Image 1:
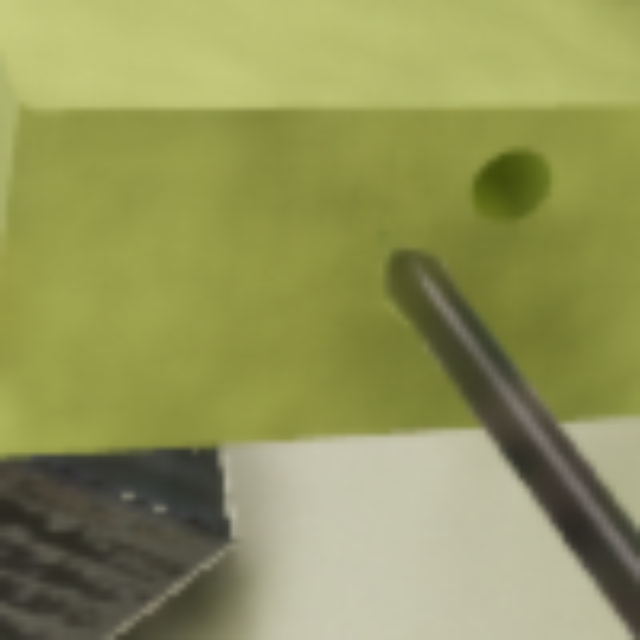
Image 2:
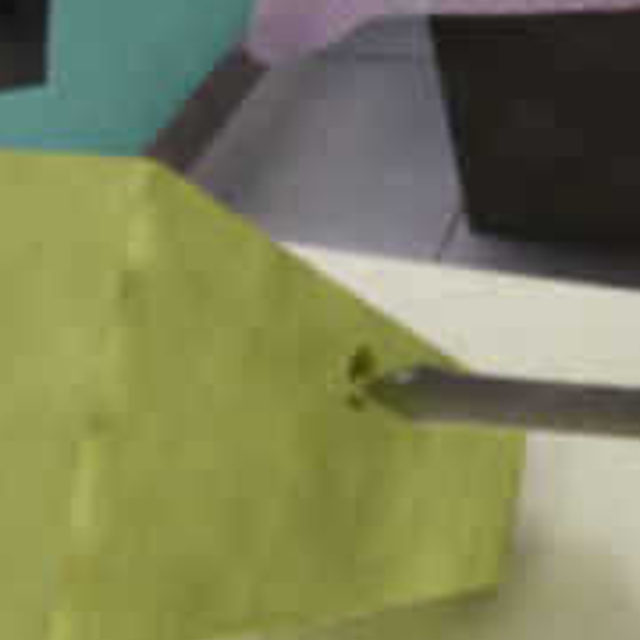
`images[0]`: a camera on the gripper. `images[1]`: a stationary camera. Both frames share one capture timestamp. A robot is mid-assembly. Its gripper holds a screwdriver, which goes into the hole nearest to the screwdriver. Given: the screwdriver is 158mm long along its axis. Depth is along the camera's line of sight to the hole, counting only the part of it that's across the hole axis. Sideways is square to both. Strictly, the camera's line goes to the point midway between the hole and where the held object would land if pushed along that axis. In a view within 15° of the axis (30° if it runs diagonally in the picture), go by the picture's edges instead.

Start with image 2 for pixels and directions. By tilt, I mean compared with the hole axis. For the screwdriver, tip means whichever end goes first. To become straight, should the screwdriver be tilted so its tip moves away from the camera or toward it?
It should be tilted so its tip moves away from the camera.
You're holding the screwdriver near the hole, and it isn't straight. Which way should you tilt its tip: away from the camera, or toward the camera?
away
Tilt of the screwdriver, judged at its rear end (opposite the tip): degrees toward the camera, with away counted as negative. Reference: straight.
-3.4°
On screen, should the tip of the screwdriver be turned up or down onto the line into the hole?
up
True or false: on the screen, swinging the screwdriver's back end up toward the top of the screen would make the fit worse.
True
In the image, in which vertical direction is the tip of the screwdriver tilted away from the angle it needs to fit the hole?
Down
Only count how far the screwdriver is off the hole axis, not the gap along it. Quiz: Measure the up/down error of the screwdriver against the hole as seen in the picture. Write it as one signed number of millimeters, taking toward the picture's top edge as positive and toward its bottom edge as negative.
-0.8 mm
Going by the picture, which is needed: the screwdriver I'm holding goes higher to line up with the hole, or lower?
higher
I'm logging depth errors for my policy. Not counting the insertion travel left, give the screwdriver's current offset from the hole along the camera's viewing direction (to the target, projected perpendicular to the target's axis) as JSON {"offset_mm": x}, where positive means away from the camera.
{"offset_mm": -10.2}
